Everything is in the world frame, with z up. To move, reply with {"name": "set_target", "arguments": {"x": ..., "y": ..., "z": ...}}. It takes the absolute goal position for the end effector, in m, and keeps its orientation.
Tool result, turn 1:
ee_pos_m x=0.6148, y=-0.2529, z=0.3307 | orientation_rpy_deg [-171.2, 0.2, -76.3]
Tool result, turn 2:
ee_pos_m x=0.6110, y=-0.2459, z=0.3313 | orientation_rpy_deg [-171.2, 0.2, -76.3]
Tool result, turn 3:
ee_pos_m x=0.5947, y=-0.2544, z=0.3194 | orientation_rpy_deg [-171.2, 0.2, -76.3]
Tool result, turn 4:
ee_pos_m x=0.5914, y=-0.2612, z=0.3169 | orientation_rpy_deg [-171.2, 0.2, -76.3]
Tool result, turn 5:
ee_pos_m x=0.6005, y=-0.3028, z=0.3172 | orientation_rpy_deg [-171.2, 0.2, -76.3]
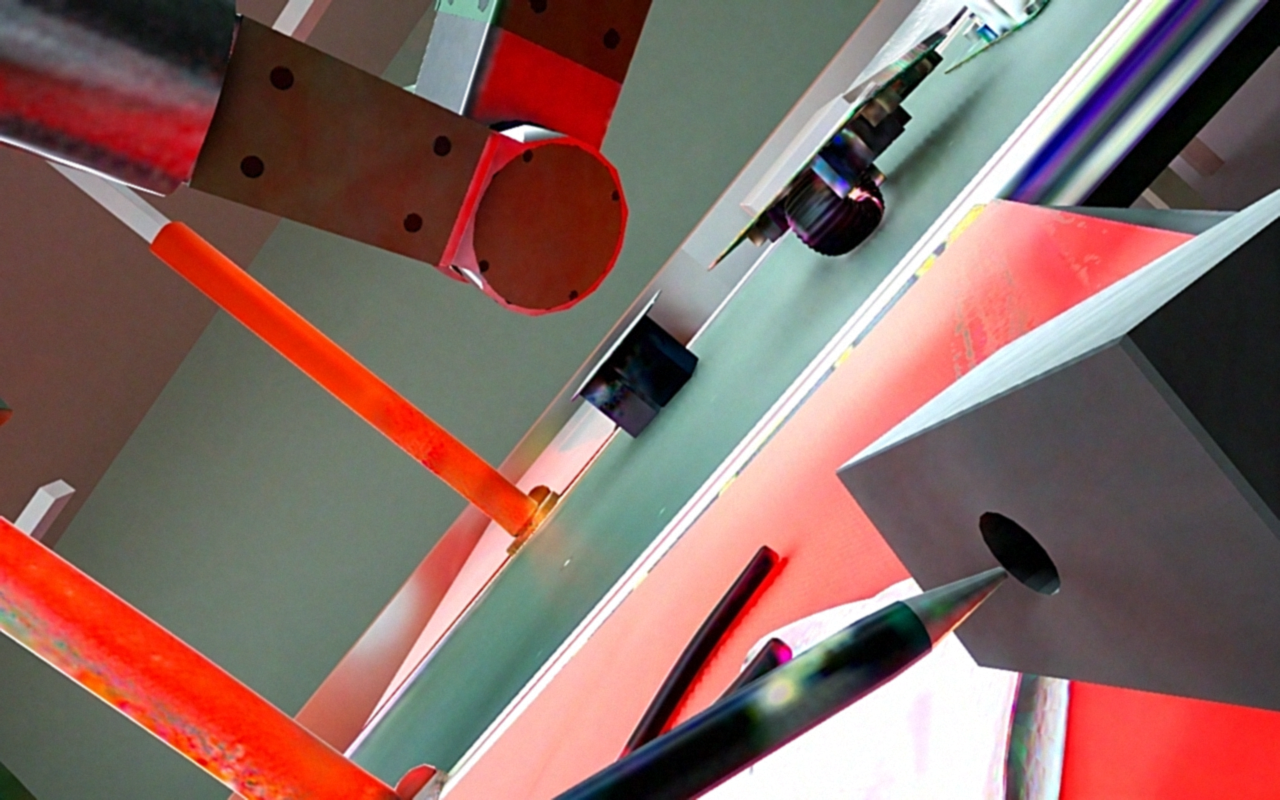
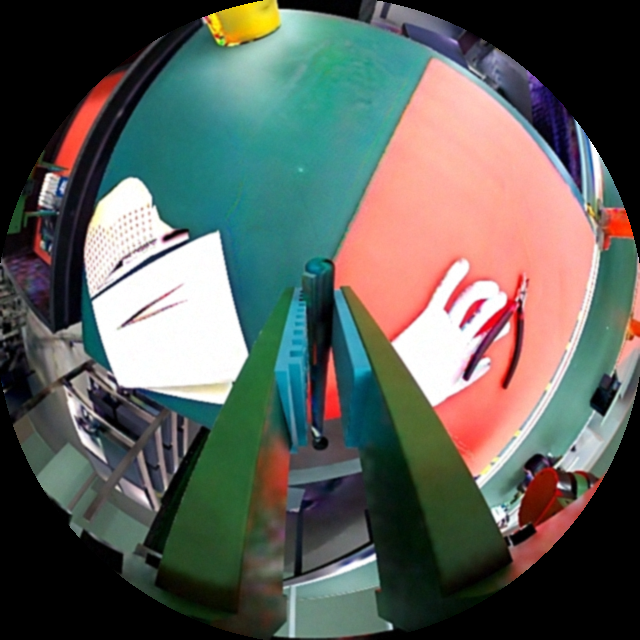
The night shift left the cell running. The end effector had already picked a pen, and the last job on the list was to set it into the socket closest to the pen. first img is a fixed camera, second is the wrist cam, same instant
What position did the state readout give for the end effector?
x=0.6005, y=-0.3028, z=0.3172
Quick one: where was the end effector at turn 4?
x=0.5914, y=-0.2612, z=0.3169
